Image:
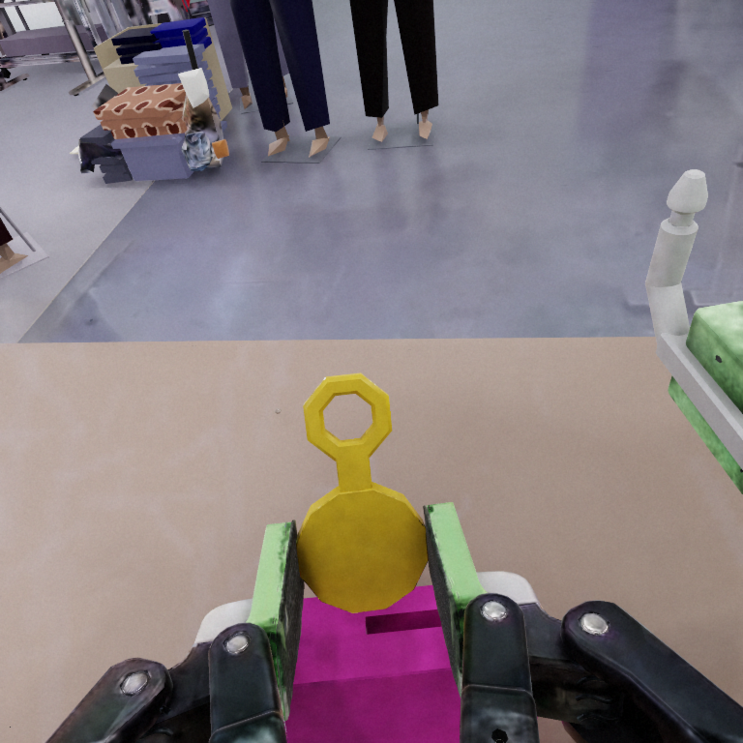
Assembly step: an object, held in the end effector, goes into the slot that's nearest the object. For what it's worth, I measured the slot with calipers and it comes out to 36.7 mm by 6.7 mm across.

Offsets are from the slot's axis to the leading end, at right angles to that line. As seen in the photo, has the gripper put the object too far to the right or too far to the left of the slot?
It has put it too far to the left.
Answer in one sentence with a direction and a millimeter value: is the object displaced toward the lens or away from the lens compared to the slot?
It is displaced 1 mm toward the lens.
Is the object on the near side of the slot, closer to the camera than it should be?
Yes
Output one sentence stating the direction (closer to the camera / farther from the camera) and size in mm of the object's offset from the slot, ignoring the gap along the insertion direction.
The object is 1 mm closer to the camera.
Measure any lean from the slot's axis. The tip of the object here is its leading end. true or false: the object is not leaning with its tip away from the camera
true
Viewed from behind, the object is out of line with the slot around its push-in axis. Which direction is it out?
Counterclockwise
